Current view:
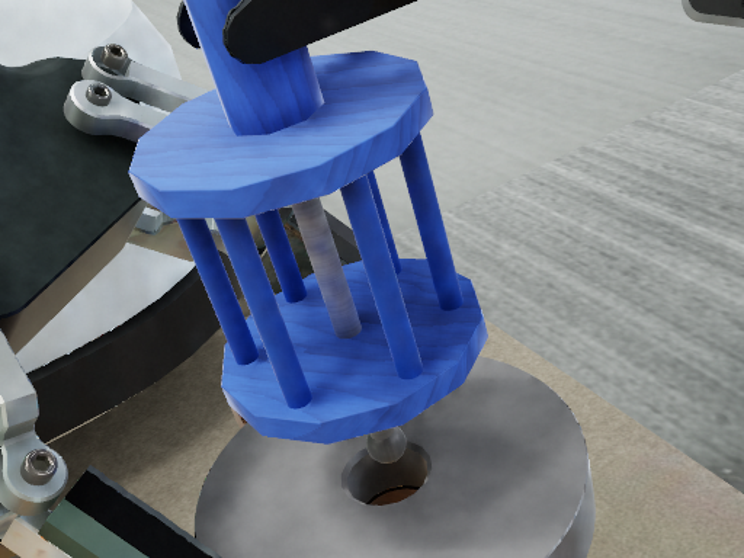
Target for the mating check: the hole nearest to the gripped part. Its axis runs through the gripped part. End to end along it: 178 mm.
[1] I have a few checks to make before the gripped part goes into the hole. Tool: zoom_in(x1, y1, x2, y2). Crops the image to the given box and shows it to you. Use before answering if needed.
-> zoom_in(300, 350, 500, 550)
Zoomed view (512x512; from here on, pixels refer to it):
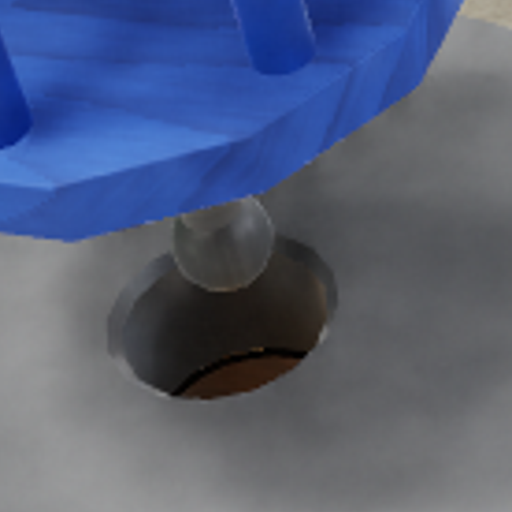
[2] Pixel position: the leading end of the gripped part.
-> (234, 276)
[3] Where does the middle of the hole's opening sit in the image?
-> (221, 313)
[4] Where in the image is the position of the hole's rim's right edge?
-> (327, 282)
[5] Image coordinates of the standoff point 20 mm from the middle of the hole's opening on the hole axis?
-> (165, 114)
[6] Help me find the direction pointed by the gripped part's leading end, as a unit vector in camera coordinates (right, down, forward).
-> [0.25, 0.82, 0.51]
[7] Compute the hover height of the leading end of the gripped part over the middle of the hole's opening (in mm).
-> 2.5
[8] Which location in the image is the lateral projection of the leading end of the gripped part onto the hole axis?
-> (214, 289)
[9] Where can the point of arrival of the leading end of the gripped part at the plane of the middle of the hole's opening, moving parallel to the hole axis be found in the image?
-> (241, 300)
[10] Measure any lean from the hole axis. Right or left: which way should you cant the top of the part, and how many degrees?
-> Right, 2 degrees
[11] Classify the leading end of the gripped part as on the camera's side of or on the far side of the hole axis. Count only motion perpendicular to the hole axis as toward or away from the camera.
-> Far side
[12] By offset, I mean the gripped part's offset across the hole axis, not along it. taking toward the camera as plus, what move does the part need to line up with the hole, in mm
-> +0.8 mm
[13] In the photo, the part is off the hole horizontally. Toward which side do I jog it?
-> The left side
